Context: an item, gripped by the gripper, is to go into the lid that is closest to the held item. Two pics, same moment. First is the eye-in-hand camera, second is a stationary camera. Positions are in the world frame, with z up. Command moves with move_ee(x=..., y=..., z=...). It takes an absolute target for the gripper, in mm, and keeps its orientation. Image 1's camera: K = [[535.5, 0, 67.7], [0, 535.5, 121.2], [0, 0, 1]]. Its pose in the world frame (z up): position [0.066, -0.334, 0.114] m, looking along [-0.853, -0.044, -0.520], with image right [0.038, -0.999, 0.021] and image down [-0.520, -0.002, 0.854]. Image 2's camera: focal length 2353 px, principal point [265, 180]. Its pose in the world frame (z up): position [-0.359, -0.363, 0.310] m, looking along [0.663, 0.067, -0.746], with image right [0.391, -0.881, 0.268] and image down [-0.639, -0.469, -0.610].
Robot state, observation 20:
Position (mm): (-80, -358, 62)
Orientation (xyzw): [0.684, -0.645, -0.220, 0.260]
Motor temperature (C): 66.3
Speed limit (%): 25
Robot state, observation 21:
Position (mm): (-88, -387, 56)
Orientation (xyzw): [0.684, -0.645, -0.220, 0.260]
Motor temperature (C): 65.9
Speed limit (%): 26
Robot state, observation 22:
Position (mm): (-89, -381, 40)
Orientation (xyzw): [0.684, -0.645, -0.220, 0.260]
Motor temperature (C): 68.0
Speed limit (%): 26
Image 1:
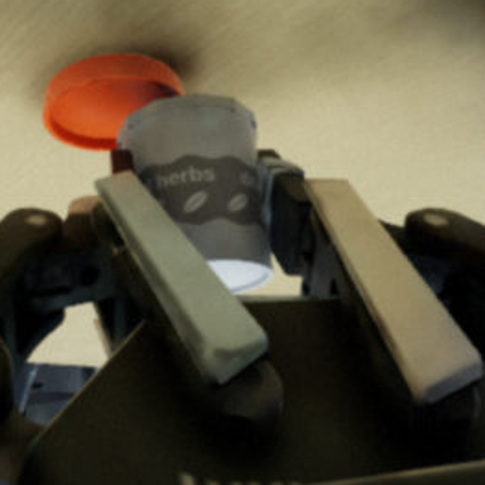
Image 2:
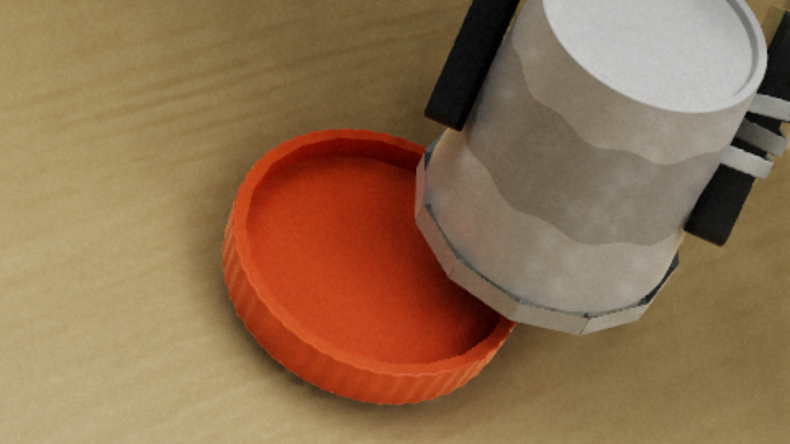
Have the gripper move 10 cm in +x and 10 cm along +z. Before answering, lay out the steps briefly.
Now at (-89, -381, 40)
Move by (100, 0, 100)
x: -89 + 100 = 11
y: -381 + 0 = -381
z: 40 + 100 = 140
Answer: move_ee(x=11, y=-381, z=140)

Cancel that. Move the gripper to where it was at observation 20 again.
move_ee(x=-80, y=-358, z=62)
